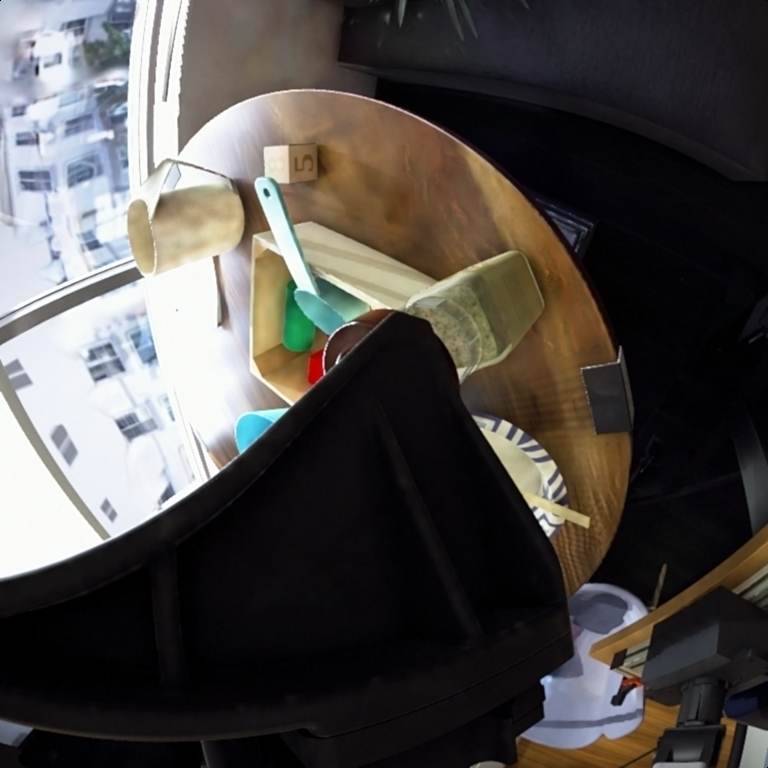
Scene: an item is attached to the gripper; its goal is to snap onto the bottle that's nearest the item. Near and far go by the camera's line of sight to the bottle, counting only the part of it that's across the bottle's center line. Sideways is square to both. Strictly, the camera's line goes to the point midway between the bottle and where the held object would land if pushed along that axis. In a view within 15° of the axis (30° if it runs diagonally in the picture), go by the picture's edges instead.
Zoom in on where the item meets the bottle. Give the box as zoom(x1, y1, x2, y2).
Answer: zoom(340, 210, 640, 510)
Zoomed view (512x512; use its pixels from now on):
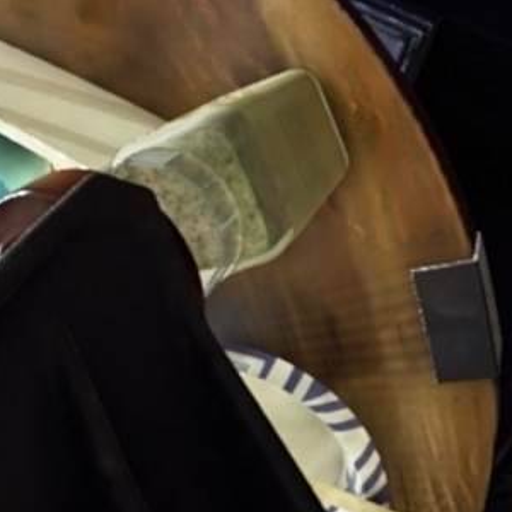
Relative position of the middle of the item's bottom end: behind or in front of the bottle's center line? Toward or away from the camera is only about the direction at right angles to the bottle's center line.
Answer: In front
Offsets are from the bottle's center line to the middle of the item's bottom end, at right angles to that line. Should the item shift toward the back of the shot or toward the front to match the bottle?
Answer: Toward the back
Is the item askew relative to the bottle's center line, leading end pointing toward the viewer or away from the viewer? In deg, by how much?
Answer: 1 degree toward
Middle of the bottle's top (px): [150, 237]
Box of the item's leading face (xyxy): [7, 167, 205, 380]
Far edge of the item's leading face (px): [39, 325]
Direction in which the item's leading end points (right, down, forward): [0.58, -0.45, 0.68]
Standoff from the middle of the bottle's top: 33.8 mm
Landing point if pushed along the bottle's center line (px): [178, 217]
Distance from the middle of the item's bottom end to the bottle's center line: 9.9 mm
